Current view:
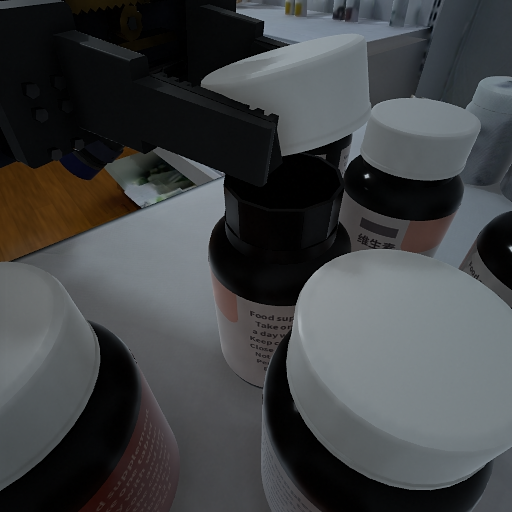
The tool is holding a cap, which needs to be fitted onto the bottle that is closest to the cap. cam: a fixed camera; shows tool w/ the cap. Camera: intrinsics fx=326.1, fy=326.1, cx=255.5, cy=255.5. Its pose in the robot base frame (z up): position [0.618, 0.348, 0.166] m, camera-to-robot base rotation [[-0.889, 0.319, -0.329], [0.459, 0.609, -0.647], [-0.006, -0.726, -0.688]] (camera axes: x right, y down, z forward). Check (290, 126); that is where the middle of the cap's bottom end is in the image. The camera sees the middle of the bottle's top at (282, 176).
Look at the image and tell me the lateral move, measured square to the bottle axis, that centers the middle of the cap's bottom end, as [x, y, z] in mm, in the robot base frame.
[1.9, 0.2, 0.0]

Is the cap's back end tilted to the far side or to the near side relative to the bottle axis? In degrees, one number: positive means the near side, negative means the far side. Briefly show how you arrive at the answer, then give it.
If it were straight, the cap would be seen about 68° from end-on
It's seen about 74° from end-on
Its back end leans 74 - 68 = 6° to the far side, so its leading end points to the near side
Answer: -6

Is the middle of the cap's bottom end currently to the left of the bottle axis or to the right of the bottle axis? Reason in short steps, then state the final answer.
Leading end at (290, 126), bottle at (282, 176)
Gap along the axis ≈ 17.0 mm
Pushed straight on, it lands at (287, 175)
Its miss has a component of 4.4 px right
Scale that way ≈ 2.88 px/mm
Offset = 4.4 / 2.88 = 1.5 mm
Answer: Right

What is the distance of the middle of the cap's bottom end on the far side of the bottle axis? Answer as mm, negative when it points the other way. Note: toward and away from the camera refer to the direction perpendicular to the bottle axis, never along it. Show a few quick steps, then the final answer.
Leading end at (290, 126), bottle at (282, 176)
Gap along the axis ≈ 17.0 mm
Pushed straight on, it lands at (287, 175)
Its miss has a component of 1.8 px to the far side
Scale that way ≈ 1.46 px/mm
Offset = 1.8 / 1.46 = 1.2 mm
Answer: 1.2

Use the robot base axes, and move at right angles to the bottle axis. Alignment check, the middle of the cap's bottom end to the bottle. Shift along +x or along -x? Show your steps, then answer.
Move right ≈ -1.5 mm, along [-0.84, 0.54, 0.00]
Move to the far side ≈ -1.2 mm, along [-0.54, -0.84, 0.00]
x: -1.5 × -0.84 + -1.2 × -0.54 = 1.9 mm
Answer: +x

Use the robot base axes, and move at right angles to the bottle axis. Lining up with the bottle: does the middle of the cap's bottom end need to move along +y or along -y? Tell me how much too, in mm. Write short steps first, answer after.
Move right ≈ -1.5 mm, along [-0.84, 0.54, 0.00]
Move to the far side ≈ -1.2 mm, along [-0.54, -0.84, 0.00]
y: -1.5 × 0.54 + -1.2 × -0.84 = 0.2 mm
Answer: +y, 0.2 mm

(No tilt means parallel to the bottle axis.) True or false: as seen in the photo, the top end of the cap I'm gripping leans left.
True

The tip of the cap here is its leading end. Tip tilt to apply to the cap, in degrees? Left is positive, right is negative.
+14°
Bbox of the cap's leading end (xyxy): [217, 101, 371, 159]
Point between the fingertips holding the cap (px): (312, 117)
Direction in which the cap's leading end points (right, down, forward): [0.24, 0.78, 0.58]
